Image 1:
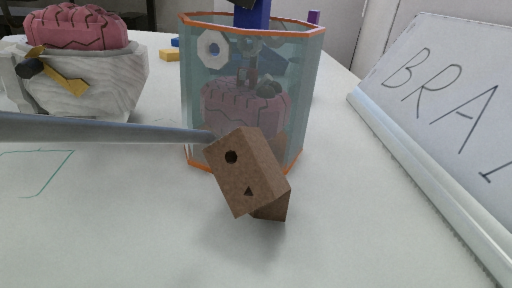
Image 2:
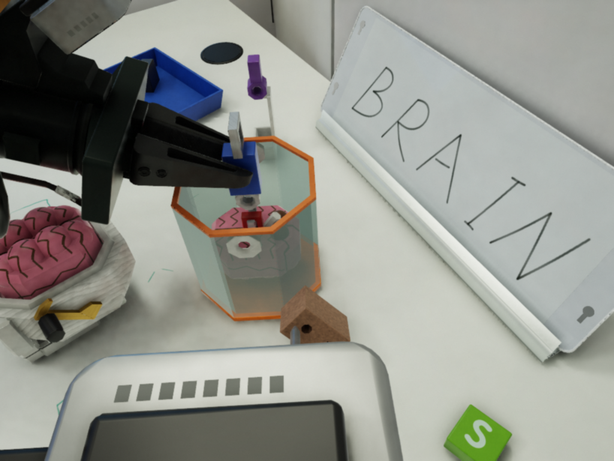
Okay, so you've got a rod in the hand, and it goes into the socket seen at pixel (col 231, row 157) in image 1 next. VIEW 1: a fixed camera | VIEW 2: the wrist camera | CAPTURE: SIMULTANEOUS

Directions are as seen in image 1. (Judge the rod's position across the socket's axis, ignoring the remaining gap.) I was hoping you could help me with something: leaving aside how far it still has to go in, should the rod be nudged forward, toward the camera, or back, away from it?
forward
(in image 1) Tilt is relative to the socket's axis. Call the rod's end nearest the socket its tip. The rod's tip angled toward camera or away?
away
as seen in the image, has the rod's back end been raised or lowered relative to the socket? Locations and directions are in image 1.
it's been raised.
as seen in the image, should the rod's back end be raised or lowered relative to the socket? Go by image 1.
it should be lowered.
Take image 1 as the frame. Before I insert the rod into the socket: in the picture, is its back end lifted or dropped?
Lifted
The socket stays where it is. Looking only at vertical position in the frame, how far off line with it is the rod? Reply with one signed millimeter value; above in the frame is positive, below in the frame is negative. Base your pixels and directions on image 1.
+10.4 mm
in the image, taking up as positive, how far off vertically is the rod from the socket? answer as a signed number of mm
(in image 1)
+10.4 mm
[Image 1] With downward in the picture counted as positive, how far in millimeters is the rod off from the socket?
-10.4 mm
